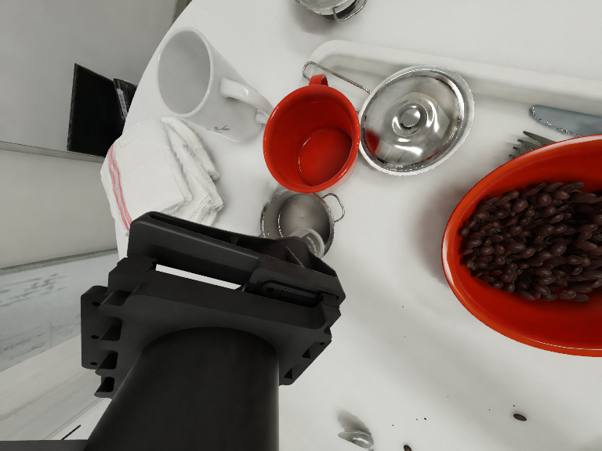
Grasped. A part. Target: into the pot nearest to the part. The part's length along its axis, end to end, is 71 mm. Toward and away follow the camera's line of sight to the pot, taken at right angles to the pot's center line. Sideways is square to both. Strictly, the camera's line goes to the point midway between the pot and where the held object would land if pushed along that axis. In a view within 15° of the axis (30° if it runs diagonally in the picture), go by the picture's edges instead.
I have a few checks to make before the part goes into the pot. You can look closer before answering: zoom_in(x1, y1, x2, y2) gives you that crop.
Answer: zoom_in(230, 150, 420, 340)
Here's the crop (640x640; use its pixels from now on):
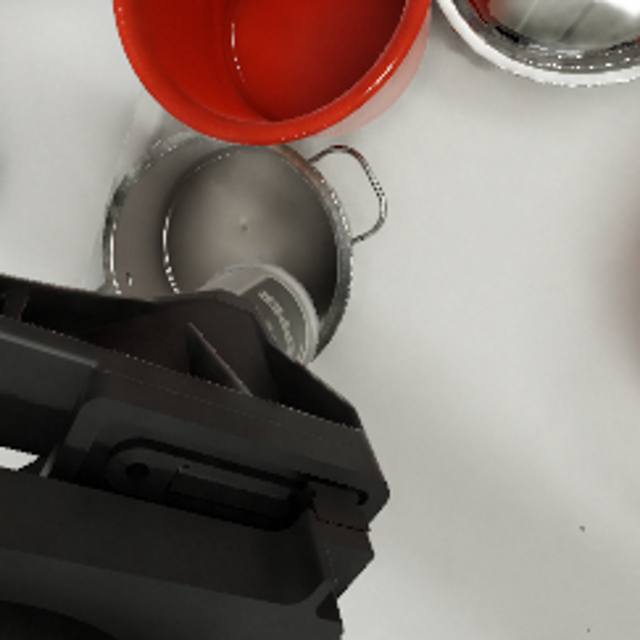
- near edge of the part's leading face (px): (309, 294)
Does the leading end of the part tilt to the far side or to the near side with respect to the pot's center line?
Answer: near side
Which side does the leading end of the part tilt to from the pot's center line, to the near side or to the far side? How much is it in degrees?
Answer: near side, 5.6 deg
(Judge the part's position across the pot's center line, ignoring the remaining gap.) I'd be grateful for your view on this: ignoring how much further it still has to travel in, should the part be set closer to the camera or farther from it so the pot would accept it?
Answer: farther
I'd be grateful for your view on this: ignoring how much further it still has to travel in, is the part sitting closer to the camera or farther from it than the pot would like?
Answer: closer
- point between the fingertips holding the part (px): (201, 353)
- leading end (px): (257, 323)
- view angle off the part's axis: 28.8 deg
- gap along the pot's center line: 4.9 mm
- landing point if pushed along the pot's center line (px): (261, 320)
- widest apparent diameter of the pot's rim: 248 px
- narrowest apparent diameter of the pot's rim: 226 px
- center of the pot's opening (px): (217, 262)
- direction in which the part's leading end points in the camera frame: [0.42, -0.18, 0.89]
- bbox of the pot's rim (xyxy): [111, 137, 340, 381]
